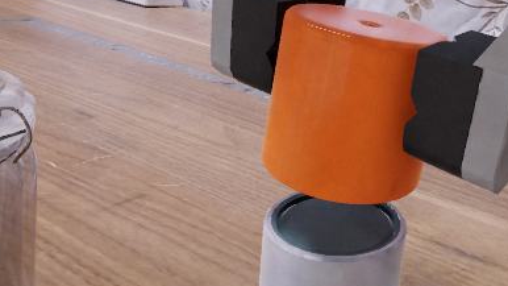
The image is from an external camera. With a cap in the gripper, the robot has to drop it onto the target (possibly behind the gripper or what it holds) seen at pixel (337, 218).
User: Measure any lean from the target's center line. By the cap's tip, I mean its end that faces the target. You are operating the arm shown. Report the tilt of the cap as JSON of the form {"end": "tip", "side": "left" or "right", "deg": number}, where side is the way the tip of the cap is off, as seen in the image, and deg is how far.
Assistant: {"end": "tip", "side": "left", "deg": 5}
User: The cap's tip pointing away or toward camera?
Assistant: away
